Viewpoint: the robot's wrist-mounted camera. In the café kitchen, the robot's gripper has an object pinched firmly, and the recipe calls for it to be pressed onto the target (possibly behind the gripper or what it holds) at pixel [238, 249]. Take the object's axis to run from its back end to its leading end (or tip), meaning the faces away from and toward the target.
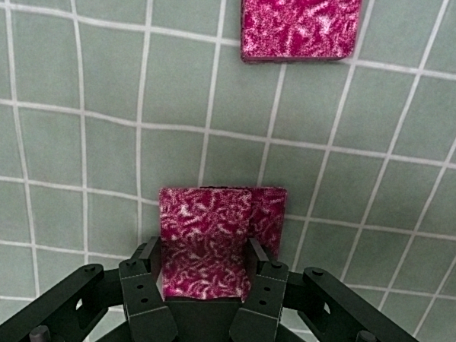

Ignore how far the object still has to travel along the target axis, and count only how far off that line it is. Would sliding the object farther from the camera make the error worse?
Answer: No

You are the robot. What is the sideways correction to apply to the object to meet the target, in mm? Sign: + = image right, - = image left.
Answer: +25 mm
